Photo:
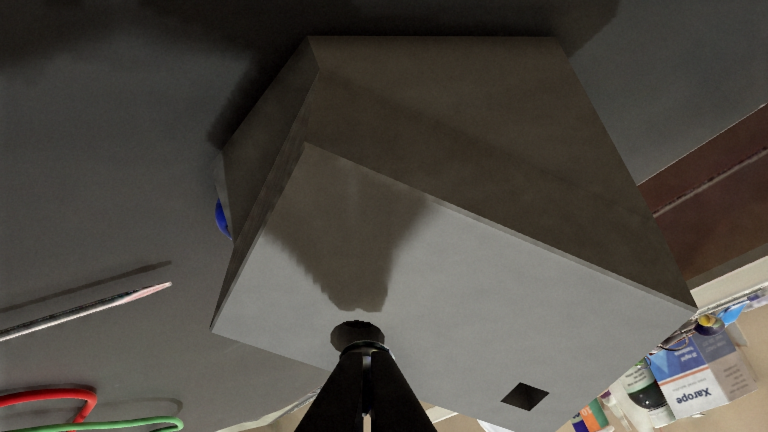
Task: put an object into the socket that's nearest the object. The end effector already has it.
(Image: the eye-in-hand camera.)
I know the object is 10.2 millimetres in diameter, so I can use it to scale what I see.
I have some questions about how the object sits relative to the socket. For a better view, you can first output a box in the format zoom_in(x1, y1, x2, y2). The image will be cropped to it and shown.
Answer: zoom_in(280, 200, 490, 410)
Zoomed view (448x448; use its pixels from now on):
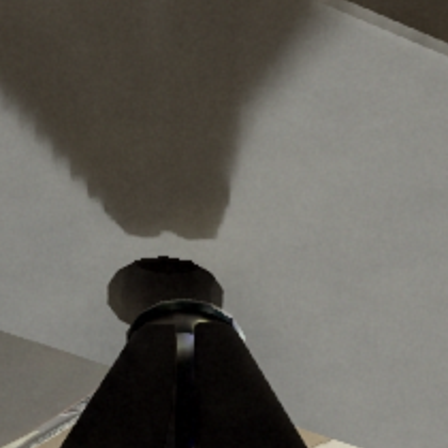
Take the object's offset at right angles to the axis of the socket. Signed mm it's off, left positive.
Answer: -2 mm
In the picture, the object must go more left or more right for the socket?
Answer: More left
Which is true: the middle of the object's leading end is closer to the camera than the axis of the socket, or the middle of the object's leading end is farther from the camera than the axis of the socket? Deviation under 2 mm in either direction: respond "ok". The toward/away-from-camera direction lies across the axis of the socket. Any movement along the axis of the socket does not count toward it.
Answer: Closer
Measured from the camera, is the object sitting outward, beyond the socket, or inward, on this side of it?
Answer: Inward
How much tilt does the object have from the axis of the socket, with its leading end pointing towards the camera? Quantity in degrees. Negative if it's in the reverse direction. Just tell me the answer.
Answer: -0.1
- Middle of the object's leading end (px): (186, 328)
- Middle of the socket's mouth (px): (164, 296)
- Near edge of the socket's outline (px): (167, 256)
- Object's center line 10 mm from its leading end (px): (180, 428)
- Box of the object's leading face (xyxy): [127, 289, 244, 365]
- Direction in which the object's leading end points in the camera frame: [0.02, -0.62, 0.78]
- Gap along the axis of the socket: 10 mm
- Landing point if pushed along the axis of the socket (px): (190, 244)
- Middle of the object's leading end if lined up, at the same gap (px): (159, 380)
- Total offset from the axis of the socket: 8 mm
